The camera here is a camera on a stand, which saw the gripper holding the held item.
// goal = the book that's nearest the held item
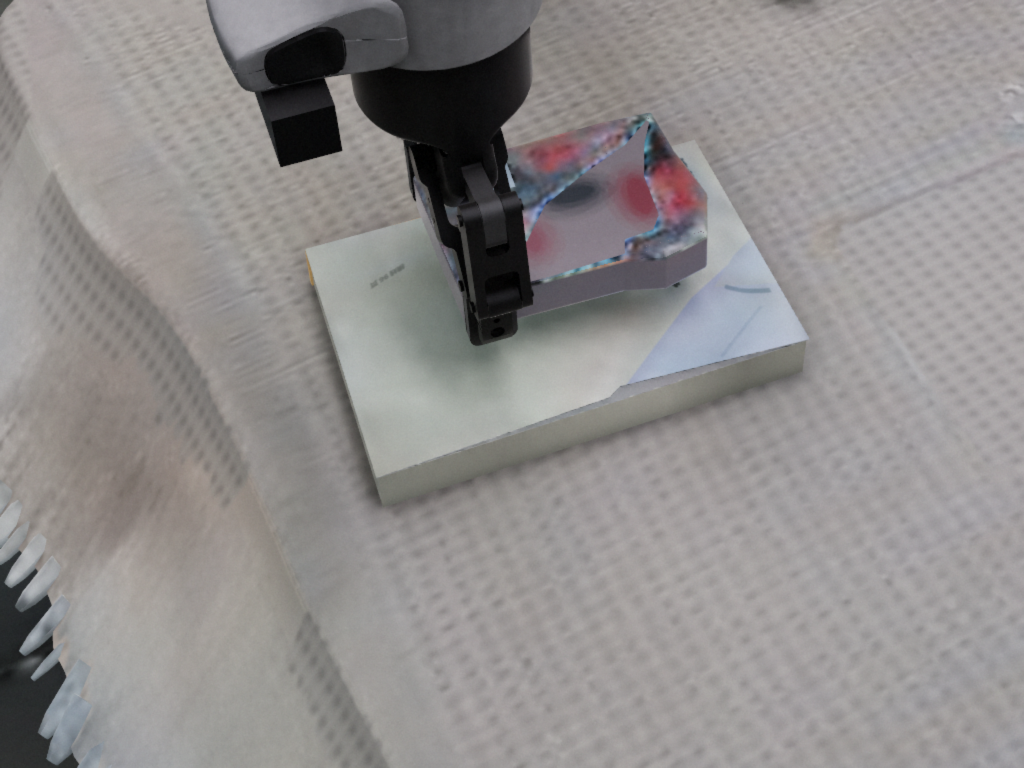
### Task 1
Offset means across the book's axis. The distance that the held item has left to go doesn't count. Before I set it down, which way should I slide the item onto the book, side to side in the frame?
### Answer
Left
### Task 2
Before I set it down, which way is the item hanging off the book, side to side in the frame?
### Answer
Right
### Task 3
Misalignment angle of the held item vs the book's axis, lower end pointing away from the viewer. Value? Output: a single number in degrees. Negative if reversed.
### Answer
-1
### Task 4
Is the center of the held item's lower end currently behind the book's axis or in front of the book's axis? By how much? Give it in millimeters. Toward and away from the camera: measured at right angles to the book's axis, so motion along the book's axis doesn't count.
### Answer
13 mm behind
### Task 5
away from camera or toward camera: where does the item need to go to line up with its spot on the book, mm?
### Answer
toward camera, 13 mm
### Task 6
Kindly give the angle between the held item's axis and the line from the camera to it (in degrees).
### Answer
43
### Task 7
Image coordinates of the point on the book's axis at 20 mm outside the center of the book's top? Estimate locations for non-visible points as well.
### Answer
[544, 268]
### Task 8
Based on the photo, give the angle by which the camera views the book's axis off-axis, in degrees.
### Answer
41
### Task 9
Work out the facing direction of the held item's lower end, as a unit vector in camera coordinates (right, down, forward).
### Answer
[0.06, 0.63, 0.78]
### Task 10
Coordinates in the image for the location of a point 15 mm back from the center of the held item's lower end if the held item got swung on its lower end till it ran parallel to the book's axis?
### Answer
[569, 217]
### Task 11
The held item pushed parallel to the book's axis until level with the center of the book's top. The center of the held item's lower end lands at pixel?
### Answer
[570, 276]
